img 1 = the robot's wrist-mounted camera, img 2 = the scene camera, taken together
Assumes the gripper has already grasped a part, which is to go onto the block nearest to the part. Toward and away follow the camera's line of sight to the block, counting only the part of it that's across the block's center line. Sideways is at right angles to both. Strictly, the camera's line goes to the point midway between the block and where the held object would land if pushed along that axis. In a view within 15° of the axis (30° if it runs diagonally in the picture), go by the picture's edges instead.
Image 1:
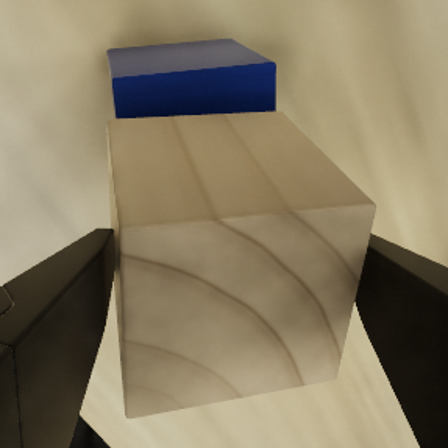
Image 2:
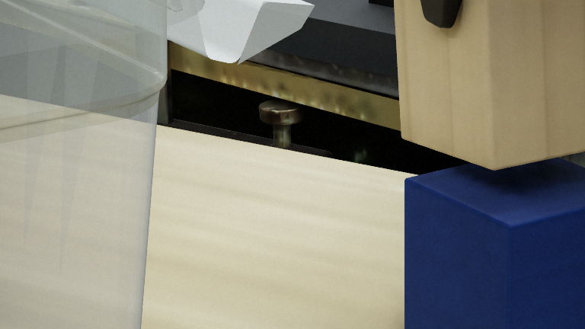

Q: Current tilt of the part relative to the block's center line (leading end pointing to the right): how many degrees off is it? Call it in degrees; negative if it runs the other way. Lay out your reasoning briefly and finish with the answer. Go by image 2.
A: Leading end at [517, 140]
30 mm back along its center line: [513, 42]
If it were straight, that would be at [519, 43]
The difference has a component of 5.9 px to the left
At about 3.4 px/mm, that's 5.9 / 3.4 = 1.7 mm
Its tail end leans asin(1.7 / 30) = 3° that way, so its leading end points to the right
Final answer: +3
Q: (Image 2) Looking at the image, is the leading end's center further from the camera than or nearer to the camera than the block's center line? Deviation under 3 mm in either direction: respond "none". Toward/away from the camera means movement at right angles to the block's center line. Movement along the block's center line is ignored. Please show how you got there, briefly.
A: Image 2: leading end at [517, 140], block at [523, 184]
Image 1: leading end at [194, 190], block at [201, 148]
Let g be the gap along the axis, d the offset away from image 2's camera, and s the offset to the right in image 2
s ≈ -2.2 mm
In image 2 it looks 13.2 mm out along the axis: 0.94 g + 0.33 d = 13.2
In image 1 it looks -8.3 mm across the axis (right is positive): -0.9 d - 0.44 s = -8.3
Solving: g = 10.4 mm, d = 10.3 mm
Final answer: further
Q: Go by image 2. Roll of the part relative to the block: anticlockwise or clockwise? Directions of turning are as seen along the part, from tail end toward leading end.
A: clockwise
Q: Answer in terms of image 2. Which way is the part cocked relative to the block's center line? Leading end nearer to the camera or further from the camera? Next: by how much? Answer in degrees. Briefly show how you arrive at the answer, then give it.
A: If it were straight, the part would be seen about 72° from end-on
It's seen about 76° from end-on
Its tail end leans 76 - 72 = 4° further from the camera, so its leading end points nearer to the camera
Final answer: nearer, 4°
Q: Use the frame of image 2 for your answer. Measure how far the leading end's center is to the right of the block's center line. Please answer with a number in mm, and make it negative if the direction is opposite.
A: -2.2
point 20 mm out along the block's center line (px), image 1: [216, 174]
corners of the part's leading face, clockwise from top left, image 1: [106, 118], [283, 109], [265, 249], [112, 266]
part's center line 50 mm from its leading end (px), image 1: [245, 316]
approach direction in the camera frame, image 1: [-0.21, -0.32, 0.92]
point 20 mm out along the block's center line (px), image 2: [525, 120]
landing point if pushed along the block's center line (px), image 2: [516, 173]
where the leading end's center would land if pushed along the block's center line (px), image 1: [188, 176]
